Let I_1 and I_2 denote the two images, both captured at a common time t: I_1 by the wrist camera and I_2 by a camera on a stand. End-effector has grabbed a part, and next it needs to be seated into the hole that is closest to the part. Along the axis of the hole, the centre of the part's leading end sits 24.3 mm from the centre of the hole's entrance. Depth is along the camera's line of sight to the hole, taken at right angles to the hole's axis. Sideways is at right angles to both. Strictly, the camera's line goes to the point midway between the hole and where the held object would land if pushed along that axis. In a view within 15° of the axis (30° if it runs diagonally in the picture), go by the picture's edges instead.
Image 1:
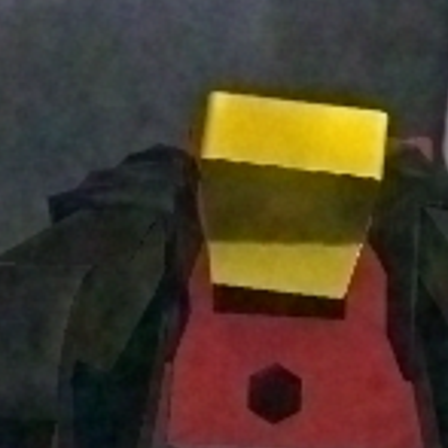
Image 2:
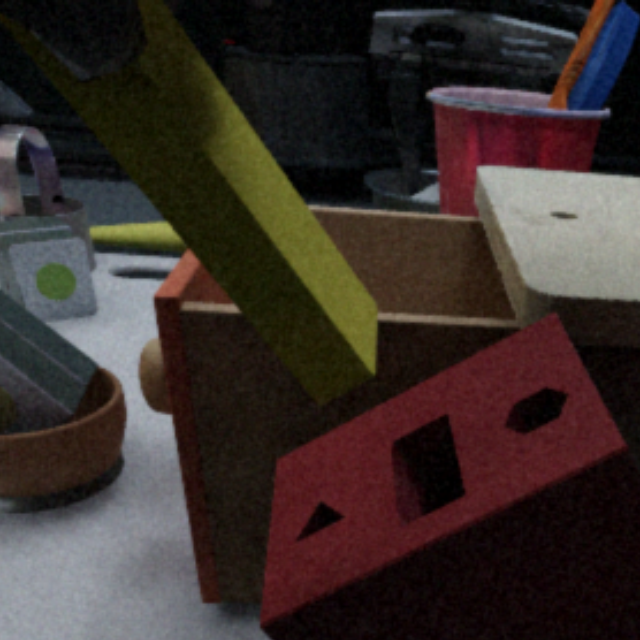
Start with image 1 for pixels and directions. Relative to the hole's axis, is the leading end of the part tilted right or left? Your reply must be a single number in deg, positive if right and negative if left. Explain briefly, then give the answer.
Leading end at [280, 266]
50 mm back along its center line: [287, 188]
If it were straight, that would be at [283, 208]
The difference has a component of 4.1 px right
At about 6.61 px/mm, that's 4.1 / 6.61 = 0.6 mm
Its tail end leans asin(0.6 / 50) = 1° that way, so its leading end points left
So: -1

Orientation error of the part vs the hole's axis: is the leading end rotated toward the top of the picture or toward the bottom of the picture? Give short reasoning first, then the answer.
Leading end at [280, 266]
50 mm back along its center line: [287, 188]
If it were straight, that would be at [283, 208]
The difference has a component of 20.3 px toward the top of the picture
At about 6.45 px/mm, that's 20.3 / 6.45 = 3.1 mm
Its tail end leans asin(3.1 / 50) = 4° that way, so its leading end points toward the bottom of the picture
So: Down

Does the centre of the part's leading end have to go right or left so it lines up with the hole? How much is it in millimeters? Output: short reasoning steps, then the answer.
Leading end at [280, 266], hole at [279, 285]
Gap along the axis ≈ 24.3 mm
Pushed straight in, it lands at [278, 286]
Its miss has a component of 1.1 px left
Scale that way ≈ 4.84 px/mm
Offset = 1.1 / 4.84 = 0.2 mm
So: Right, 0.2 mm

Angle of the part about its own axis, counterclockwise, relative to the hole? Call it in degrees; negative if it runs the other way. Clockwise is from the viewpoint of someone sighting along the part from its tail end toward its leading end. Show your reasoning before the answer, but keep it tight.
Across its leading end, its midline runs from [214, 258] to [346, 274]
Matched to the hole, that would run from [213, 262] to [346, 270]
So it's rolled about 4° clockwise
So: -4

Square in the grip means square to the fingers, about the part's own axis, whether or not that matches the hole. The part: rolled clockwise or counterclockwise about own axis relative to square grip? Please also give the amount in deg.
Clockwise, 5°

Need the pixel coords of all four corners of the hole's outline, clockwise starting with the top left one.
[215, 252], [347, 259], [345, 319], [211, 312]

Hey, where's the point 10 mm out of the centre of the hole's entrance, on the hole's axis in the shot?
[280, 277]

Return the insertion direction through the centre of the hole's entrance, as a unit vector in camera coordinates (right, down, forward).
[0.00, 0.28, 0.96]

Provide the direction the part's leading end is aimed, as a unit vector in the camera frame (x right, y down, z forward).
[-0.01, 0.34, 0.94]

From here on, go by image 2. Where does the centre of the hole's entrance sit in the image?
[424, 466]

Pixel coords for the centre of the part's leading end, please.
[352, 356]

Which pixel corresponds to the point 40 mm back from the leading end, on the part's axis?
[169, 115]

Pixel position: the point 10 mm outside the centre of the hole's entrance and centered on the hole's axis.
[396, 424]

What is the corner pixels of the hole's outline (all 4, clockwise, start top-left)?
[390, 442], [447, 412], [465, 495], [398, 528]

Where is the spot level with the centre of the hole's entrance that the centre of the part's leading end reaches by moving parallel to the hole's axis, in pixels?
[426, 466]
